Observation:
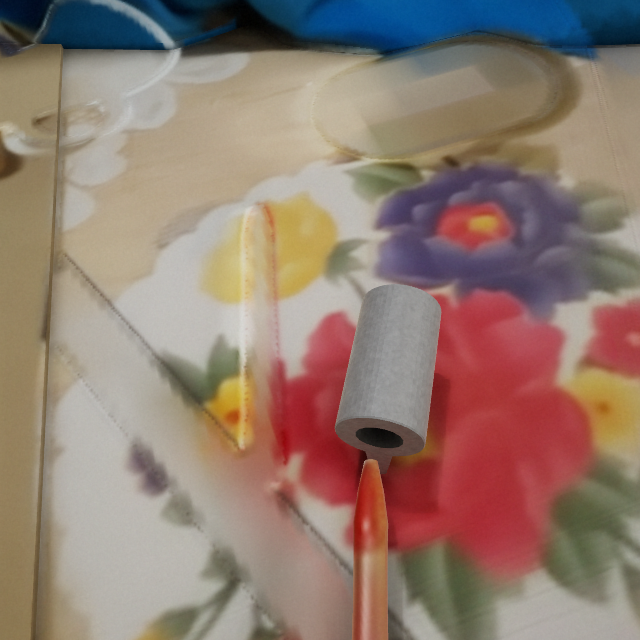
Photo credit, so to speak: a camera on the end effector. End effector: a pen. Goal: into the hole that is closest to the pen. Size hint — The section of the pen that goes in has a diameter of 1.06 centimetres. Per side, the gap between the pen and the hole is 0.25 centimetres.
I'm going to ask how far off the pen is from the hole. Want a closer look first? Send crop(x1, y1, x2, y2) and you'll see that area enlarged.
crop(260, 410, 450, 600)
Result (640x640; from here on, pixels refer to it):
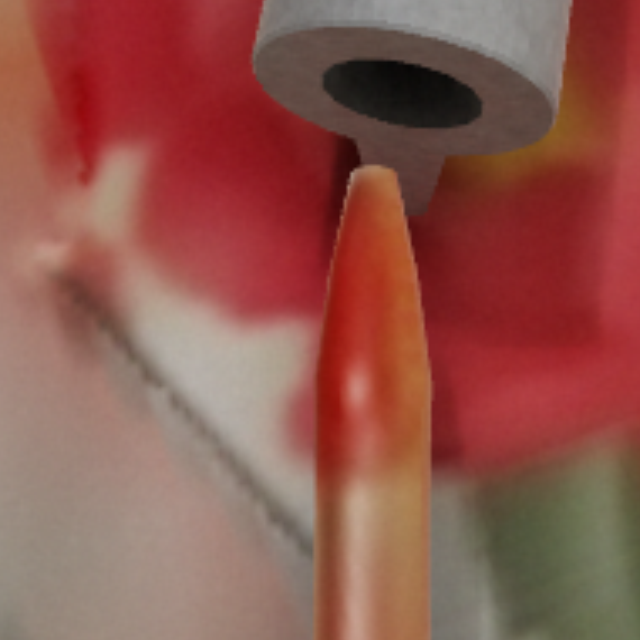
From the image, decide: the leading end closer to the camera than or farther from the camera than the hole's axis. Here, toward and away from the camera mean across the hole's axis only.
farther
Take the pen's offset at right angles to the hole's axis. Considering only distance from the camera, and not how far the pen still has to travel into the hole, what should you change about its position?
Move it closer to the camera
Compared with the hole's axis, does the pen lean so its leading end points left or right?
left
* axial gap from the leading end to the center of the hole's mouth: 7 mm
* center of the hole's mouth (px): [401, 94]
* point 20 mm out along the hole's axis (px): [366, 299]
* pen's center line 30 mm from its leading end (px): [372, 504]
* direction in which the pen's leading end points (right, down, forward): [0.06, -0.81, 0.58]
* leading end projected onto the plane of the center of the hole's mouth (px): [385, 109]
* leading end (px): [373, 174]
